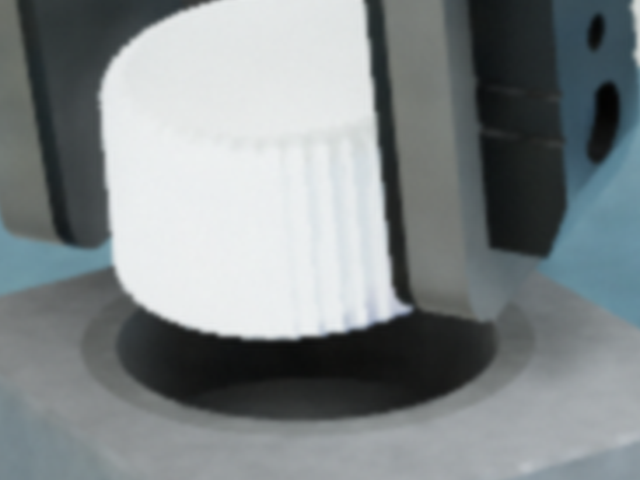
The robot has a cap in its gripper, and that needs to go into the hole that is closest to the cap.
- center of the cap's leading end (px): (297, 249)
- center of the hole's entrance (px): (306, 340)
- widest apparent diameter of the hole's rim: 384 px
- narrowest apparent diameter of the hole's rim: 155 px
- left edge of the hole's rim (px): (115, 344)
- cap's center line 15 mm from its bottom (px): (283, 84)
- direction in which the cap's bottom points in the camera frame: [0.12, 0.86, 0.49]
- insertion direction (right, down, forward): [0.05, 0.91, 0.41]
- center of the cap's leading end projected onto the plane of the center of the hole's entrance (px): (298, 303)
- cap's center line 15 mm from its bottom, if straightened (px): (294, 75)
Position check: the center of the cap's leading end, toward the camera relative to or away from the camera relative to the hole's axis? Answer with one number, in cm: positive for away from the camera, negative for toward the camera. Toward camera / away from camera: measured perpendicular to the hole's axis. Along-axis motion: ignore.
0.75
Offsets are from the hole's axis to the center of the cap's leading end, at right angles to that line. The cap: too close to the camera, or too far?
Too far
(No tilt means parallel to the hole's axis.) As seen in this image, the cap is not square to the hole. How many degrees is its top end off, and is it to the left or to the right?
3.5 degrees, to the left
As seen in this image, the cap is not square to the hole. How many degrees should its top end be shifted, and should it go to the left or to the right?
3.5 degrees, to the right
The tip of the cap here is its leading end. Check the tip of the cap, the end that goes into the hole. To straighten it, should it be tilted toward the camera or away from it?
Toward the camera
